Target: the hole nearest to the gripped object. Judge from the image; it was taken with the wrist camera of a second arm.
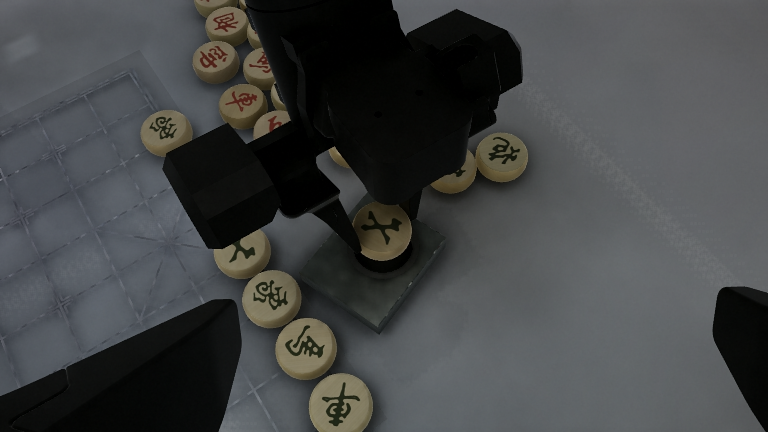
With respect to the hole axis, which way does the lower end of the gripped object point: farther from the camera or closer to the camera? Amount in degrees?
5 degrees farther
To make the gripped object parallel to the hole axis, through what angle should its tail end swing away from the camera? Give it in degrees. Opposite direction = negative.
+5
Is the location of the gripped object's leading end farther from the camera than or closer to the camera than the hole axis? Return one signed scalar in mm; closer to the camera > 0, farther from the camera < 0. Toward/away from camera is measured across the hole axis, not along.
+2
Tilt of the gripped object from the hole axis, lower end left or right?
Left
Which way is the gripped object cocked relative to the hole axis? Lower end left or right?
Left
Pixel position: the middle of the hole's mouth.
(382, 245)
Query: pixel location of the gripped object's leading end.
(381, 234)
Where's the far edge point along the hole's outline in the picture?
(380, 219)
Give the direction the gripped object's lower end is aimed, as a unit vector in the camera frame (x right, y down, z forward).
[-0.03, 0.41, 0.91]
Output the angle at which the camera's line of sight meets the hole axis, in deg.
26
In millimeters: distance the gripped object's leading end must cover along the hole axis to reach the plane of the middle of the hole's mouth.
18 mm
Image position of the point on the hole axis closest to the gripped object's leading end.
(381, 232)
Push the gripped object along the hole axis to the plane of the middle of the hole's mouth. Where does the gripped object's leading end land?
(382, 247)
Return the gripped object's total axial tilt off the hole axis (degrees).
6
